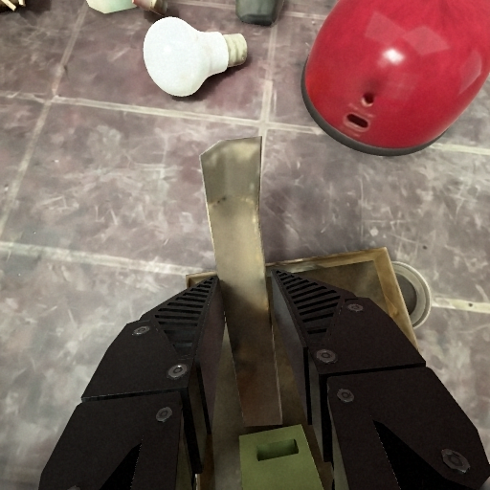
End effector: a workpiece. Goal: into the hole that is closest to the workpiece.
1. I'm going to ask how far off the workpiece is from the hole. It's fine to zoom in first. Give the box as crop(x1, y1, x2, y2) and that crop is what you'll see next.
crop(120, 240, 370, 490)
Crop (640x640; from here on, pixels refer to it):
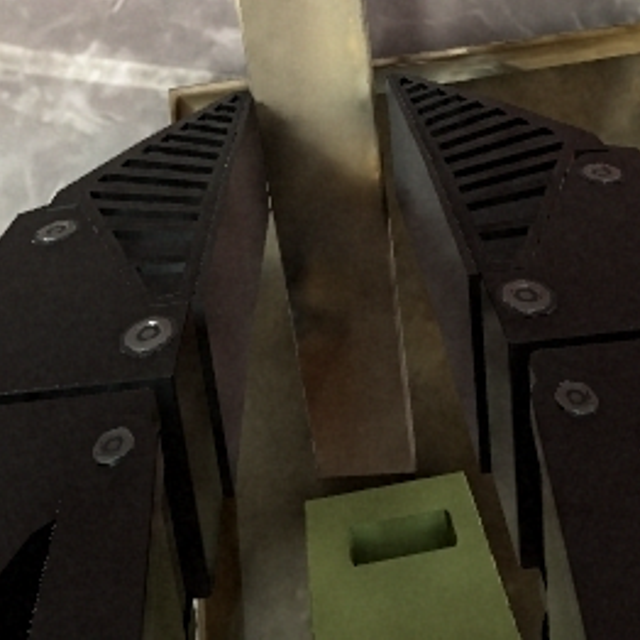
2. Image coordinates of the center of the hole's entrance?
(401, 536)
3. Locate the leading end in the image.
(367, 465)
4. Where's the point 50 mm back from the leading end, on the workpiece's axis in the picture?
(339, 264)
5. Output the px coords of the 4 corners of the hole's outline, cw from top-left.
(346, 527), (448, 507), (459, 545), (351, 566)
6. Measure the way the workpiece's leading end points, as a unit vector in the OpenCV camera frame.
[0.13, 0.98, 0.18]
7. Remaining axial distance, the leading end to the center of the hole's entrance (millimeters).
20 mm
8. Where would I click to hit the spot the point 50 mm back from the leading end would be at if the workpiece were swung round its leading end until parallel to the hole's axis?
(338, 263)
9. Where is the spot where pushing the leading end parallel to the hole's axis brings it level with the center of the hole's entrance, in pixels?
(377, 537)
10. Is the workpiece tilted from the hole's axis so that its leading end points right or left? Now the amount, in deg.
0°
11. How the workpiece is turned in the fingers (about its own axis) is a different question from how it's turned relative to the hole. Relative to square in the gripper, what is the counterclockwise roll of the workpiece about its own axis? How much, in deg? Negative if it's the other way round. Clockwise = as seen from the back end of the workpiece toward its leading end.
-7
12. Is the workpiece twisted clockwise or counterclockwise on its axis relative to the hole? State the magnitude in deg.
clockwise, 11°
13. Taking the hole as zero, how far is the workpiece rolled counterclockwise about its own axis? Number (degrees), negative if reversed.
-11
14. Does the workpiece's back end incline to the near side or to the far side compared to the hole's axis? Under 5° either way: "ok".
ok
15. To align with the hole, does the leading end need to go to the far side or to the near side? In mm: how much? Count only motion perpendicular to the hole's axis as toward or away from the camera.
near side, 1 mm
